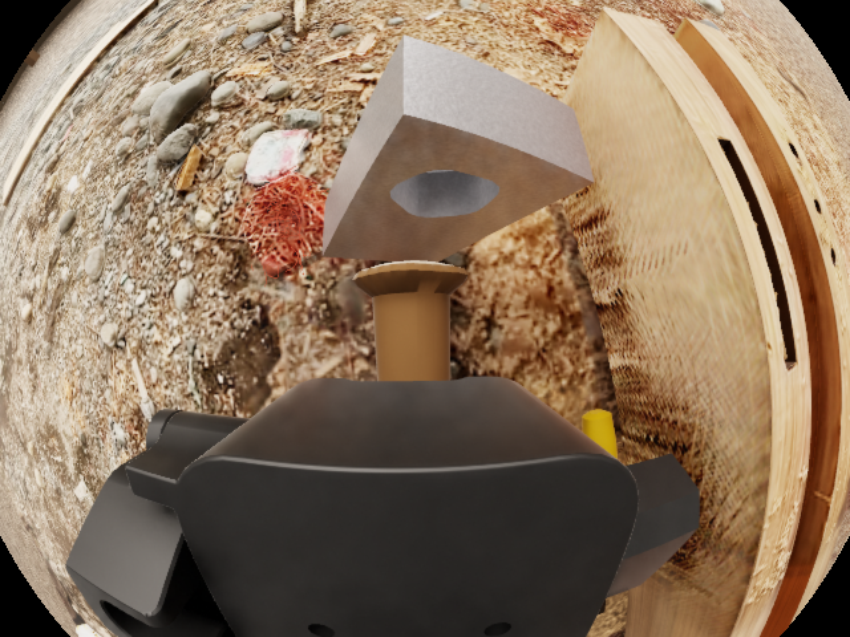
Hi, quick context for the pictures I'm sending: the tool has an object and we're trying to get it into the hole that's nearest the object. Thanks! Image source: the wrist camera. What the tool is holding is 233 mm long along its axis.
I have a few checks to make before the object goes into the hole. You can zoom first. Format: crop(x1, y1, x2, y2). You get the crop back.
crop(240, 110, 570, 440)
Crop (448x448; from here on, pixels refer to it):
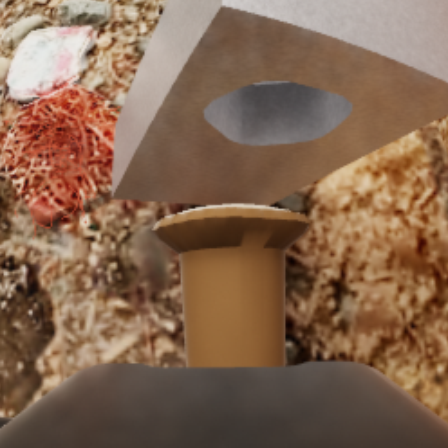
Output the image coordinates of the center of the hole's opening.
(278, 117)
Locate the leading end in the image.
(230, 211)
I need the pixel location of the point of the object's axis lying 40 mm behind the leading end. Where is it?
(234, 327)
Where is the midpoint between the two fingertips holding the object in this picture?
(232, 410)
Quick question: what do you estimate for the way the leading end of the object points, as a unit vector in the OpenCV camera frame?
[-0.04, -1.00, 0.04]
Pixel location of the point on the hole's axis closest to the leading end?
(283, 210)
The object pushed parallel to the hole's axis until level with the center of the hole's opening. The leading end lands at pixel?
(228, 118)
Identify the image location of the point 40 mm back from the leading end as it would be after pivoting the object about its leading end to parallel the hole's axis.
(234, 327)
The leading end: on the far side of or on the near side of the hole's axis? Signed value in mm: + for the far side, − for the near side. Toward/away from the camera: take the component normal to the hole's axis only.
-0.9
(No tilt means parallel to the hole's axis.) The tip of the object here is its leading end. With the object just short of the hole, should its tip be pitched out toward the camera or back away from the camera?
Back away from the camera
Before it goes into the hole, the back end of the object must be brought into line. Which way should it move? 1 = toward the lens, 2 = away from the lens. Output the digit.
1
